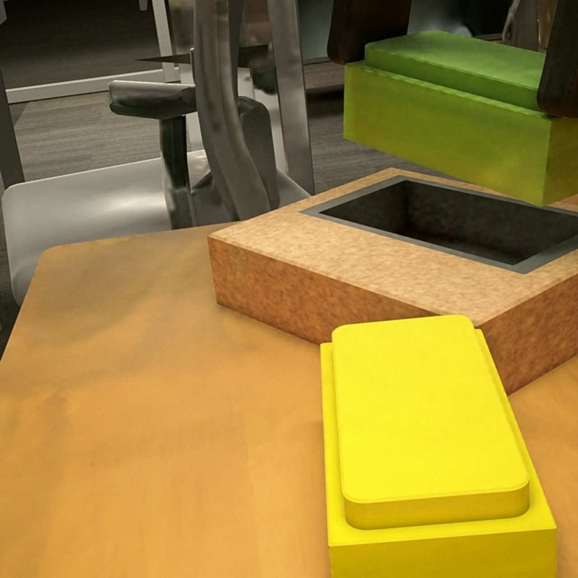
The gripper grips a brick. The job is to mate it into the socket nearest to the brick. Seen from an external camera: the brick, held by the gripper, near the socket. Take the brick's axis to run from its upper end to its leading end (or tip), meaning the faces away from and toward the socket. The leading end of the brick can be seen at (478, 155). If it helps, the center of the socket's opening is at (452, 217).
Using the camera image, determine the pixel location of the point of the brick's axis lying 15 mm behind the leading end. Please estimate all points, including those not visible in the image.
(482, 95)

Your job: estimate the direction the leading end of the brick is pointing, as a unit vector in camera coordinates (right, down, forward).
[0.01, 0.90, 0.44]

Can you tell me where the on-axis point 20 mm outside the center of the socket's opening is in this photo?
(448, 140)

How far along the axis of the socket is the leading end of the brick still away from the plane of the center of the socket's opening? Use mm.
16.1 mm

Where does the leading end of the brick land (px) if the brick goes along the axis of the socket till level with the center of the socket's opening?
(480, 217)

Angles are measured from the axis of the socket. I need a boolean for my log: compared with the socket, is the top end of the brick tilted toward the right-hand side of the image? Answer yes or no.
yes

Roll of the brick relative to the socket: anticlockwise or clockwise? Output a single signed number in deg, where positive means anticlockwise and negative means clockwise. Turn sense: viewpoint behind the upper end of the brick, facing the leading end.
-1

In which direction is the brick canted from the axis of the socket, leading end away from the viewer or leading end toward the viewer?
away

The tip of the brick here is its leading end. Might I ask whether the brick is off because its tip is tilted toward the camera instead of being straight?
No

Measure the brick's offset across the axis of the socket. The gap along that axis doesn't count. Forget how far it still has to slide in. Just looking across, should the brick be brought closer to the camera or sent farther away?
farther away

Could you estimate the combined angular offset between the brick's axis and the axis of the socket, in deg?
7
